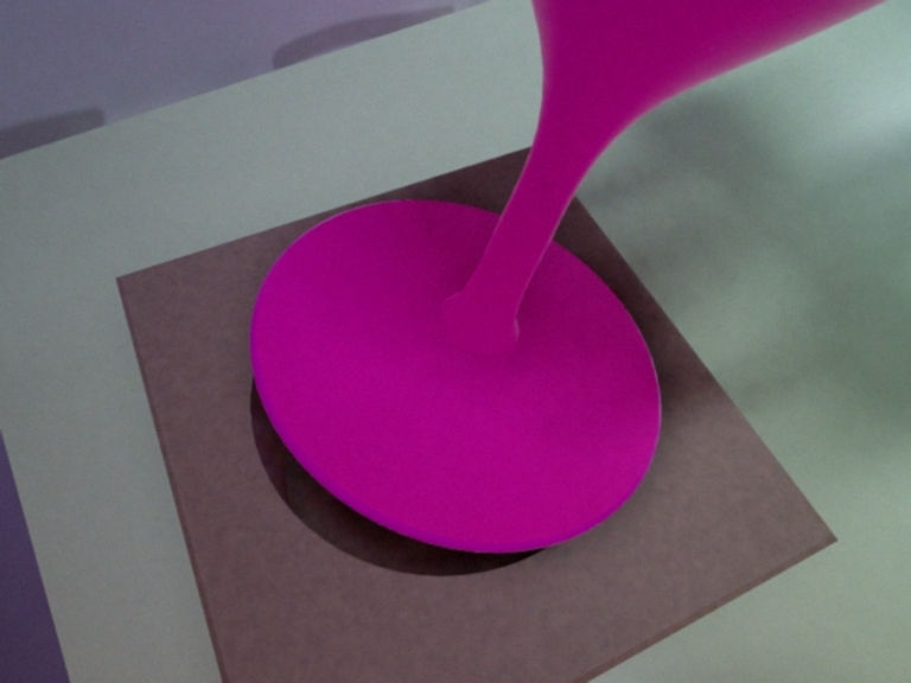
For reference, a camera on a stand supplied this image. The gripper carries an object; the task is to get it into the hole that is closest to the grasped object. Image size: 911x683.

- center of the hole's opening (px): (442, 380)
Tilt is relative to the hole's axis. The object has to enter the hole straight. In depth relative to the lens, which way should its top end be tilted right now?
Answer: Toward the lens
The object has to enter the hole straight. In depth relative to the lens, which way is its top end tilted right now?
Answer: Away from the lens
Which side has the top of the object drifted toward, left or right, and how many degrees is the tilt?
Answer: Right, 14°
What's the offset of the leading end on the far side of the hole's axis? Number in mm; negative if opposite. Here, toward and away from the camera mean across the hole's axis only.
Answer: -1.5
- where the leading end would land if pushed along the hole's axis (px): (463, 388)
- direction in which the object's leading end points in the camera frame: [-0.27, 0.59, 0.76]
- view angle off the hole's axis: 28°
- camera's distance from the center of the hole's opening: 13.5 cm
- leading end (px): (467, 348)
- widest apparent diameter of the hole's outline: 380 px
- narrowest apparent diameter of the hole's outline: 337 px
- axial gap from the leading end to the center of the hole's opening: 15.8 mm
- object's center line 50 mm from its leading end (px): (582, 113)
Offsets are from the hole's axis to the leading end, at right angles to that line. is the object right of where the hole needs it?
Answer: yes
